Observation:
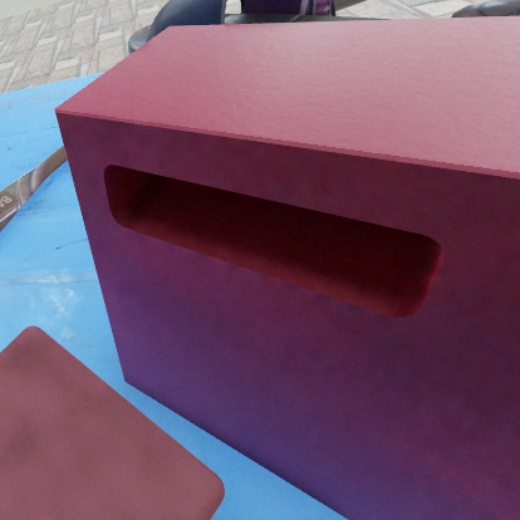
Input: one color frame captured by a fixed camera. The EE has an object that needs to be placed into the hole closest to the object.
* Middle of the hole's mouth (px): [231, 229]
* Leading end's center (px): [117, 396]
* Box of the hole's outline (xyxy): [100, 161, 454, 324]
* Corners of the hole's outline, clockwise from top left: [100, 161], [454, 242], [412, 324], [112, 223]
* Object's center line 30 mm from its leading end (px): [16, 515]
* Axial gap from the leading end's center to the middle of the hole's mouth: 28.5 mm
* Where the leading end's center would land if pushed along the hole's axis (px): [183, 307]
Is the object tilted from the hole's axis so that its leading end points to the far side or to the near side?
Near side
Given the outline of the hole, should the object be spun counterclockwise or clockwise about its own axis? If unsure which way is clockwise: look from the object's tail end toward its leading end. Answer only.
Counterclockwise
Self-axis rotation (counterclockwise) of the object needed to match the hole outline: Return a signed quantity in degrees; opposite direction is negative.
9.2
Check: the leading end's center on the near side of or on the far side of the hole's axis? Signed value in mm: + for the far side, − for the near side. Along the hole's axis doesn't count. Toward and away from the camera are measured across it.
31.5
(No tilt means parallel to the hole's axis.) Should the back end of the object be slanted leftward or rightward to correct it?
It should be slanted rightward.
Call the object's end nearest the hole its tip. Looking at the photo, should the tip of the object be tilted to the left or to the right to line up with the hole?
To the left.
